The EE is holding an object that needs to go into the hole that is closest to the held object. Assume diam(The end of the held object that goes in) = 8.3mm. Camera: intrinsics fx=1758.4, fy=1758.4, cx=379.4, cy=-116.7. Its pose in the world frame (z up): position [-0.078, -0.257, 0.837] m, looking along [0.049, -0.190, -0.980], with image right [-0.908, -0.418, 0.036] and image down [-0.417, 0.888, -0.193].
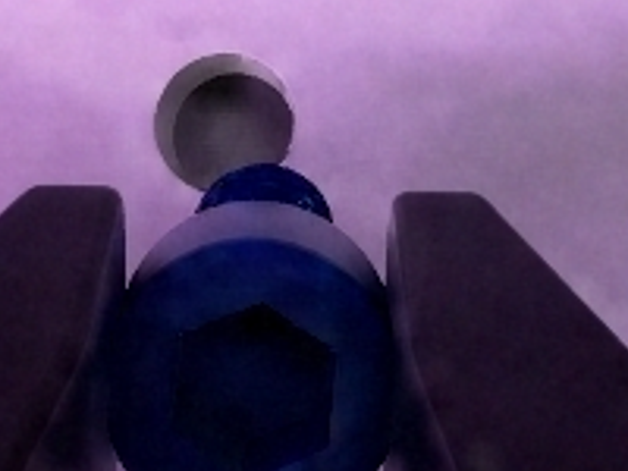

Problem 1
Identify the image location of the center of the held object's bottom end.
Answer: (262,232)
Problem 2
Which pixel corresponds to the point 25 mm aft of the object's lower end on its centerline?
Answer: (249,363)
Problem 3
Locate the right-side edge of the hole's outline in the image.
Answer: (294,123)
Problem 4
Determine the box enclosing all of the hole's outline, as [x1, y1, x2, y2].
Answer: [155, 54, 293, 192]
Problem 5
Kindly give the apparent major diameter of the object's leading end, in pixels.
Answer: 144 px
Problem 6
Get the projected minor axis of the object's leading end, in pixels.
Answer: 140 px
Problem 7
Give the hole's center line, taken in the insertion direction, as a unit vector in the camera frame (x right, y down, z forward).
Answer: [-0.04, 0.19, 0.98]
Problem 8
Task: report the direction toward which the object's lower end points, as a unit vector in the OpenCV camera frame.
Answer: [-0.04, -0.03, 1.00]
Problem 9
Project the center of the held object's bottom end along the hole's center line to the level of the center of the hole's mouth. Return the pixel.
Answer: (268,232)
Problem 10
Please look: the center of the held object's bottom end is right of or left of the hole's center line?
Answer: right
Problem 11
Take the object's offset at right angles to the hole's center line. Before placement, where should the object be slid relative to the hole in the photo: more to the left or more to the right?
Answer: It should be slid more to the left.
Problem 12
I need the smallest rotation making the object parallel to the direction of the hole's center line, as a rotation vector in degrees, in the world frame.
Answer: [11, 6, 0]
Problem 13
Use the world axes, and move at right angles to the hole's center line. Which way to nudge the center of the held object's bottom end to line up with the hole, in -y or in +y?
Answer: -y
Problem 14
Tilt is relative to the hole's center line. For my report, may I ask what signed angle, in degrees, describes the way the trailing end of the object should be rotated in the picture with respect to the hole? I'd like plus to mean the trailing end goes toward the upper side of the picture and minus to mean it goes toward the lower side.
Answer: +13°
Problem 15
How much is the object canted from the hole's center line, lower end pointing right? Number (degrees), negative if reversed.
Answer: 0
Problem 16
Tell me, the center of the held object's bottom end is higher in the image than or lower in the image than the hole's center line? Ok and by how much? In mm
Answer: lower, 7.0 mm
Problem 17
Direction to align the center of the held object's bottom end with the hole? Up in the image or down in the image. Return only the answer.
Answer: up
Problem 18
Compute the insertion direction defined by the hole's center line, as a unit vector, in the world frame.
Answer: [0.00, 0.00, -1.00]
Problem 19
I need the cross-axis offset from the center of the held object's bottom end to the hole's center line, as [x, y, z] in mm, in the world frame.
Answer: [5.6, -5.1, 0.0]
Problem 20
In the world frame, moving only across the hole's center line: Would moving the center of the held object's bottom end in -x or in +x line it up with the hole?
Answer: +x
